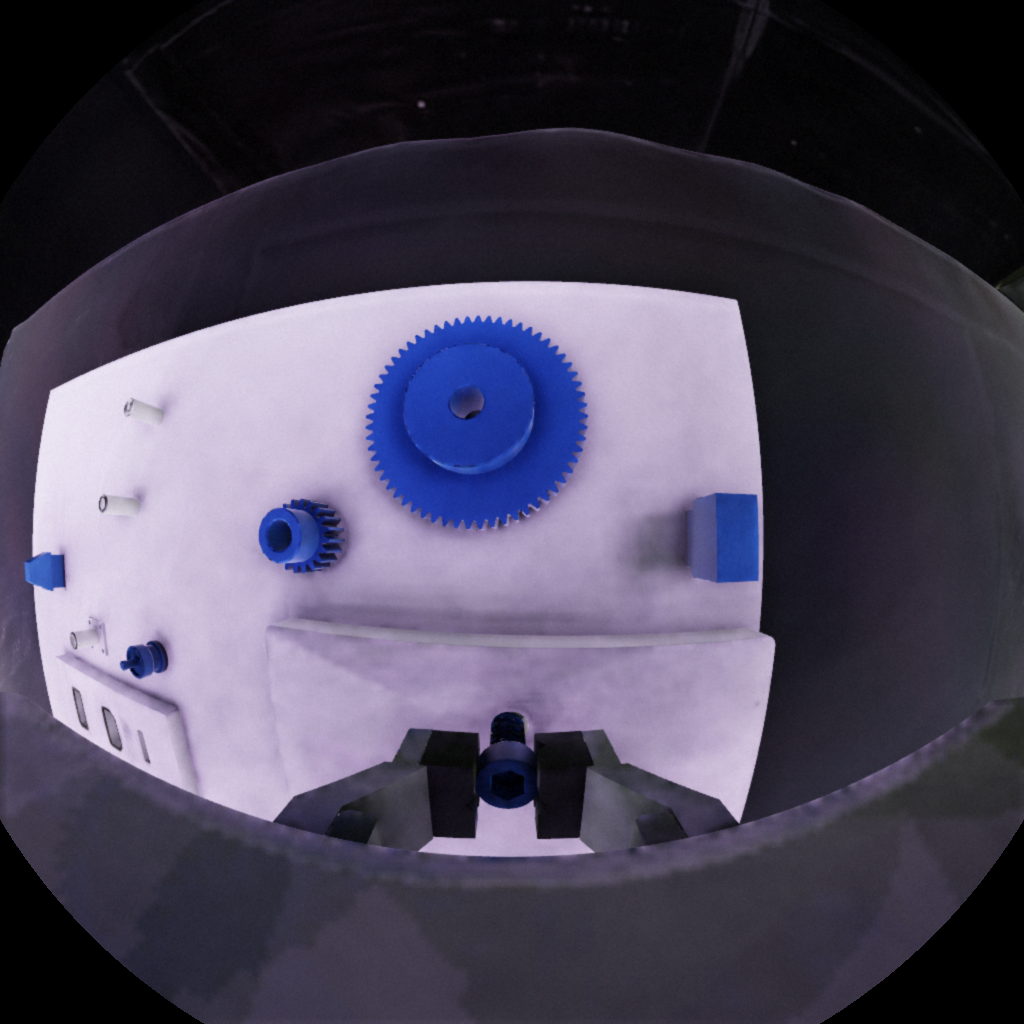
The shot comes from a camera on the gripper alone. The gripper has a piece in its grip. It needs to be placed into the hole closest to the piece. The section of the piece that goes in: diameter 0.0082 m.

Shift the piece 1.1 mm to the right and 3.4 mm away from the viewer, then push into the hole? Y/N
No. Swing the piece's tail end 3° to the left, pivoting on its leading end. Then make that move, and guide it straight in.
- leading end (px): x=507, y=725
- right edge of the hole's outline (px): x=528, y=728
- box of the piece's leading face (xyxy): [491, 710, 524, 738]
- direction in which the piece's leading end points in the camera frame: [0.00, 0.05, 1.00]
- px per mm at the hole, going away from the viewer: 3.2
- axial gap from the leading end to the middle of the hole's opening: 6.1 mm
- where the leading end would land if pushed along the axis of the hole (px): x=508, y=715
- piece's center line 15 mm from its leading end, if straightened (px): x=503, y=753
